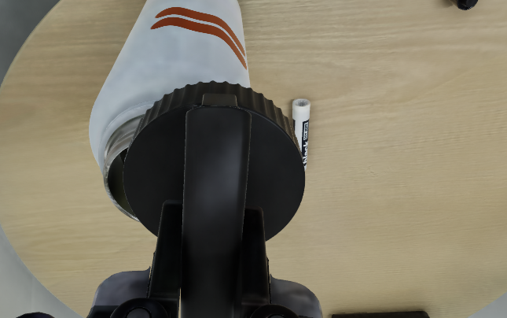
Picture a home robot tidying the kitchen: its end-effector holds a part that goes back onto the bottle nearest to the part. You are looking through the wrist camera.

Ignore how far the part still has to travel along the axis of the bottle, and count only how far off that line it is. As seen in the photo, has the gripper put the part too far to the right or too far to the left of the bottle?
It has put it too far to the right.
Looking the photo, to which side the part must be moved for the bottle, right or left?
Left
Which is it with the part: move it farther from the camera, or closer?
Move it farther from the camera, 26.9 mm.
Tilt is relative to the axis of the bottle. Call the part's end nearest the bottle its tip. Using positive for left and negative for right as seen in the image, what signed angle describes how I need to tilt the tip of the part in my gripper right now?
2°
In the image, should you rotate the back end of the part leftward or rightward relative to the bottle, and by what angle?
Rightward, 2°
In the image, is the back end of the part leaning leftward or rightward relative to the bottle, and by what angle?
Leftward, 2°
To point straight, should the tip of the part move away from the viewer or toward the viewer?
toward
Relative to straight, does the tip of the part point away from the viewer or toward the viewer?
away
